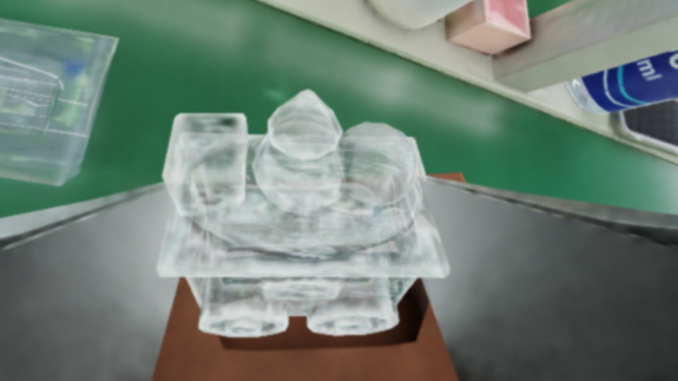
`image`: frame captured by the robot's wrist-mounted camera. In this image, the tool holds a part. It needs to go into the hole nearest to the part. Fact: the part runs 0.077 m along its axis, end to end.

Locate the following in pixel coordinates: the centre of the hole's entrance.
[315, 280]
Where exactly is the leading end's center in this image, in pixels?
[296, 271]
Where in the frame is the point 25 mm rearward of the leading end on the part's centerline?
[296, 235]
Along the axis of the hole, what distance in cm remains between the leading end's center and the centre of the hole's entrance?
0.38 cm
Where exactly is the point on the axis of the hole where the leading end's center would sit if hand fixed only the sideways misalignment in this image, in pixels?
[315, 273]
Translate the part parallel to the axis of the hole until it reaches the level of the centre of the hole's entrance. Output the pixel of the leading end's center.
[296, 278]
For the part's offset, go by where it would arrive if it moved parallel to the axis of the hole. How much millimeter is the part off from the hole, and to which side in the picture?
5.6 mm to the left
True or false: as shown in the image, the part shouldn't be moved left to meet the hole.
True
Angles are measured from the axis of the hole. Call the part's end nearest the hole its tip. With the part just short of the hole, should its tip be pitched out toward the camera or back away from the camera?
Out toward the camera
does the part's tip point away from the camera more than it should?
yes
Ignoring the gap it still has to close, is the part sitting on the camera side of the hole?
No
